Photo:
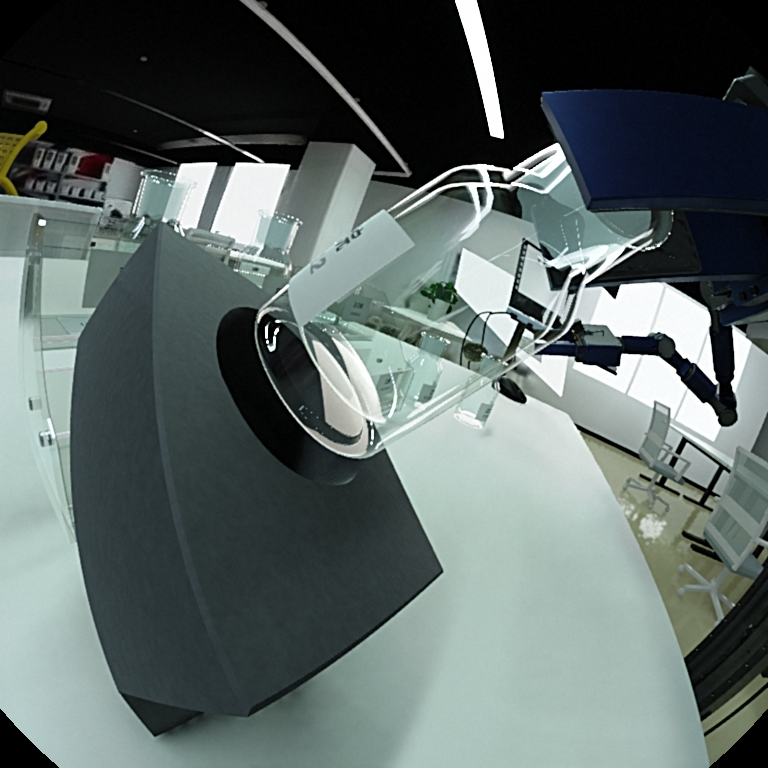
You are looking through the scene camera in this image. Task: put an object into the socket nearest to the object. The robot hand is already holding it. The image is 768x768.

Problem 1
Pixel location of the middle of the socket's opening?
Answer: (297, 390)
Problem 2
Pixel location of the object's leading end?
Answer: (317, 379)
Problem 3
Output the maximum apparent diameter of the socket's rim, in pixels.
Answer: 208 px
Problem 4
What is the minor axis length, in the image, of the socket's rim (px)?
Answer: 95 px
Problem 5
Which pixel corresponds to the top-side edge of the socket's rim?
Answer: (241, 306)
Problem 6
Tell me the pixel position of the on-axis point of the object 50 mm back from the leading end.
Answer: (497, 258)
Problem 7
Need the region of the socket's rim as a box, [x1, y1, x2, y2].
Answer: [216, 306, 360, 485]
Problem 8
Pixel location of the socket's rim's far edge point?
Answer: (326, 370)
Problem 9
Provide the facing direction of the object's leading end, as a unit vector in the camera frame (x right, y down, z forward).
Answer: [-0.82, 0.53, 0.23]
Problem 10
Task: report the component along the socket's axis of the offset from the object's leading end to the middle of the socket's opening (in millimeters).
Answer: 3 mm
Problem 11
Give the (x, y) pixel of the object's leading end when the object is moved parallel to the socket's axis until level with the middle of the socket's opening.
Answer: (306, 387)
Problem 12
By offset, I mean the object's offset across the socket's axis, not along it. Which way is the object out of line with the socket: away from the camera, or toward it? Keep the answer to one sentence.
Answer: It is out of line away from the camera.
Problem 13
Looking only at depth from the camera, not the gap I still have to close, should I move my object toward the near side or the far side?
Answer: Toward the near side.
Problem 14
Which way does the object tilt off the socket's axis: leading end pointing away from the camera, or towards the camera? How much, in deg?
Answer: 0 degrees
